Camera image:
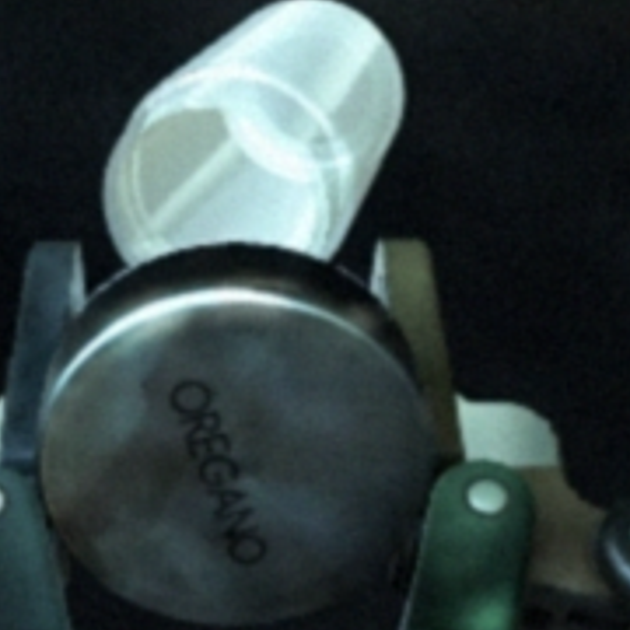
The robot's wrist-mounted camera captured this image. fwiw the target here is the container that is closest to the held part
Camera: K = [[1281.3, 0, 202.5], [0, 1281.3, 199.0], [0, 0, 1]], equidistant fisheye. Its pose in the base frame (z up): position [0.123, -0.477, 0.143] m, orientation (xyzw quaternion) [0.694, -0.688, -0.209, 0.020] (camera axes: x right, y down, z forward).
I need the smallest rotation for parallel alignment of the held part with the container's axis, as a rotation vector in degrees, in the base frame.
[-15, 3, 0]
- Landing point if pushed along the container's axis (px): (327, 229)
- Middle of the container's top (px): (213, 207)
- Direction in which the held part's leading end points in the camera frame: [0.00, -0.37, 0.93]
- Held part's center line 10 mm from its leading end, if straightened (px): (211, 452)
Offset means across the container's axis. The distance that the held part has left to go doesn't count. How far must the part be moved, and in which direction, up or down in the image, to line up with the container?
1.9 mm up
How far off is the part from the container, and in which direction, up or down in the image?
1.9 mm down
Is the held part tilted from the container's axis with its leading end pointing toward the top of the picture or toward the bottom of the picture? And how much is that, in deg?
2° up
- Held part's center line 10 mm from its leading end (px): (235, 457)
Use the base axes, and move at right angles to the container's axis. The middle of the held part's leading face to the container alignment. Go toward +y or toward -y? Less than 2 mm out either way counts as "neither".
+y
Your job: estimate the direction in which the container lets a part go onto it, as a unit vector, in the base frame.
[0.00, 0.00, -1.00]
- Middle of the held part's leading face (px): (233, 410)
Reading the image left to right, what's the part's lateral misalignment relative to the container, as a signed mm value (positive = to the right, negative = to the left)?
+19.1 mm
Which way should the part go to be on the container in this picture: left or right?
left
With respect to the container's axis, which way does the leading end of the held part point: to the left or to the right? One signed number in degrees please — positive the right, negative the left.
-15
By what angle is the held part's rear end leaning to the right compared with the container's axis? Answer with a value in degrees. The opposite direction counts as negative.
15
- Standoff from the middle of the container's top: 63.1 mm
